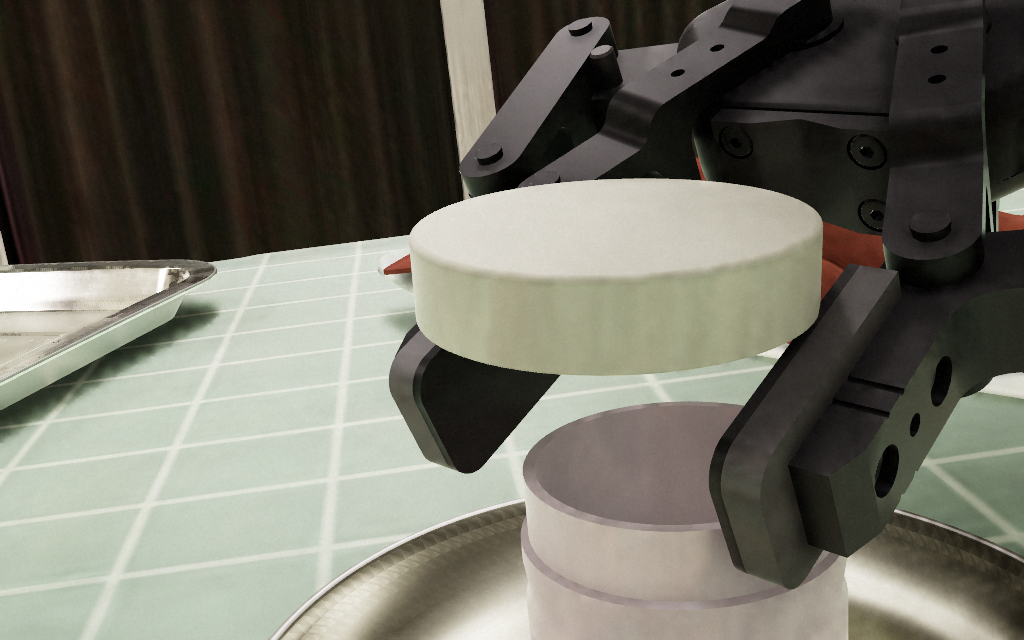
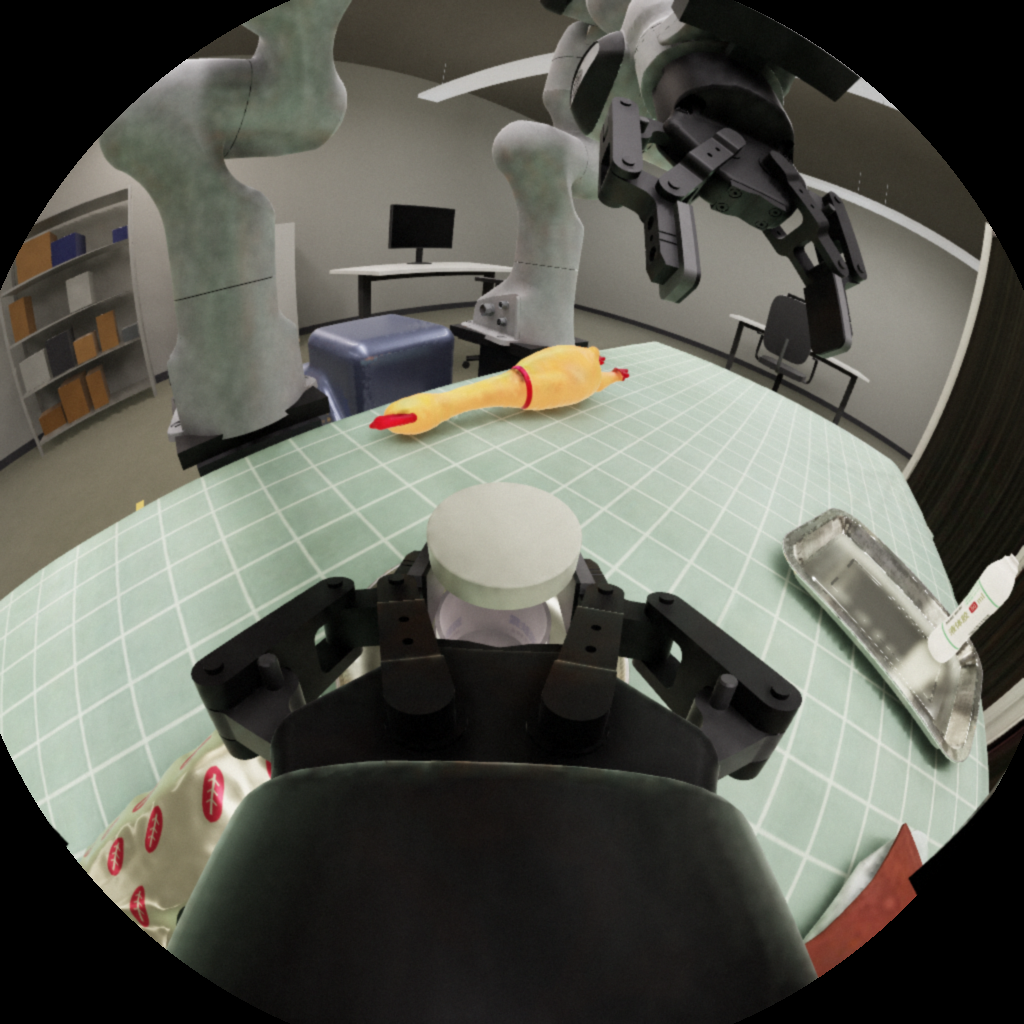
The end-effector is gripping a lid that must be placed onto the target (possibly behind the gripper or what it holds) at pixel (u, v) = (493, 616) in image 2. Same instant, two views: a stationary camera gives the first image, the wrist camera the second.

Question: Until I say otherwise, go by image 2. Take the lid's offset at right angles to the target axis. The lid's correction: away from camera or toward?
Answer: Toward the camera.

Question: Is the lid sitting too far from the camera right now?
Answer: Yes

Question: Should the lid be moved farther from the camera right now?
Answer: No

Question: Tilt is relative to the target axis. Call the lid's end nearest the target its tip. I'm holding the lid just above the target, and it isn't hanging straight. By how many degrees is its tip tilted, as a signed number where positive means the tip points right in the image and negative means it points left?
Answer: 3°

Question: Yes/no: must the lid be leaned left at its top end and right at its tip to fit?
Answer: no
